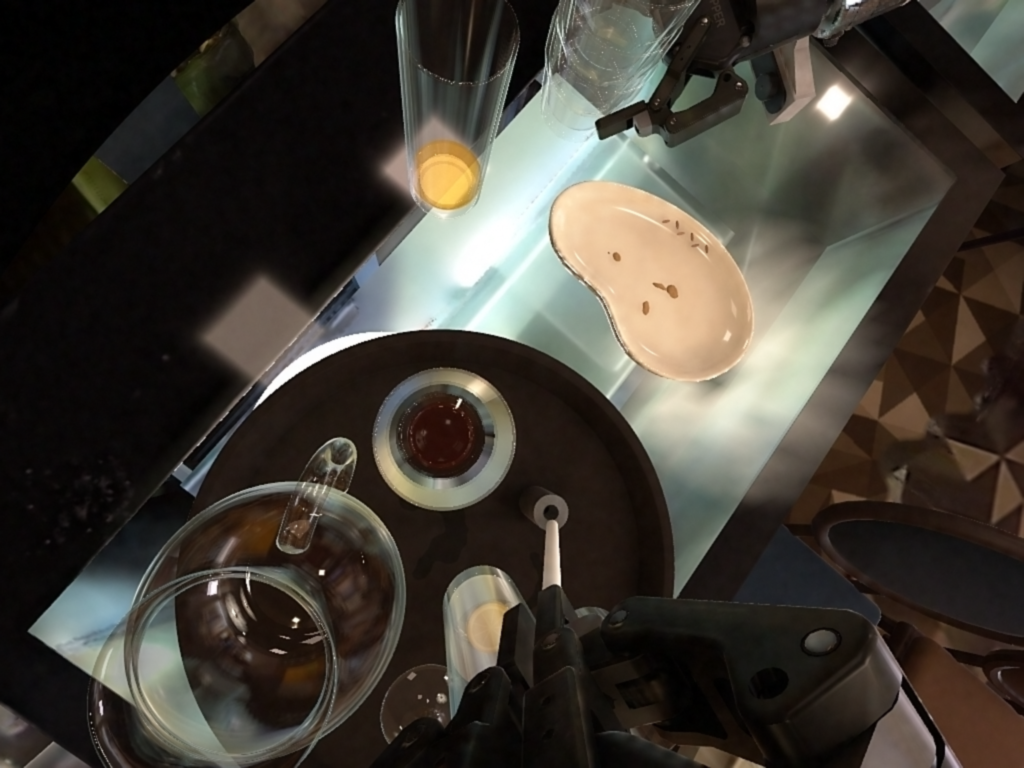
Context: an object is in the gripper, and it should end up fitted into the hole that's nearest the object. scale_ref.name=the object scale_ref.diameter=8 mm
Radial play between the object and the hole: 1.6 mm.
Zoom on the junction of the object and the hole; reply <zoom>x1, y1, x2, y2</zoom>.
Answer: <zoom>500, 460, 600, 560</zoom>
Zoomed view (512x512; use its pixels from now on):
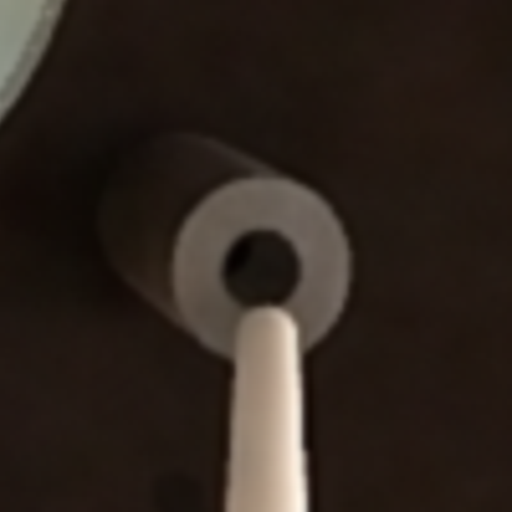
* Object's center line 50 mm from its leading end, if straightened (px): (382, 422)
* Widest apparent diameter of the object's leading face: 61 px
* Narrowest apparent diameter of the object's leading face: 58 px
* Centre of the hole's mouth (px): (261, 270)
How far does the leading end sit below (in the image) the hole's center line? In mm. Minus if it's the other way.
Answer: 8
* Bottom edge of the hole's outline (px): (261, 312)
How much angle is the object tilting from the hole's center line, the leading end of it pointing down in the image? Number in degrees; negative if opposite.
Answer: -0.2
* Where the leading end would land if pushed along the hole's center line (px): (260, 331)
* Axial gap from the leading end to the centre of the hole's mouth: 3 mm
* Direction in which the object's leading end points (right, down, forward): [0.08, 0.08, 0.99]
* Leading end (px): (267, 336)
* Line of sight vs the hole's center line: 17.9 degrees
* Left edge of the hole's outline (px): (221, 271)
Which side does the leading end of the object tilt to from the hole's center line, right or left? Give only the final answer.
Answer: Right
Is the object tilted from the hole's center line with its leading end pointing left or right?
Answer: Right
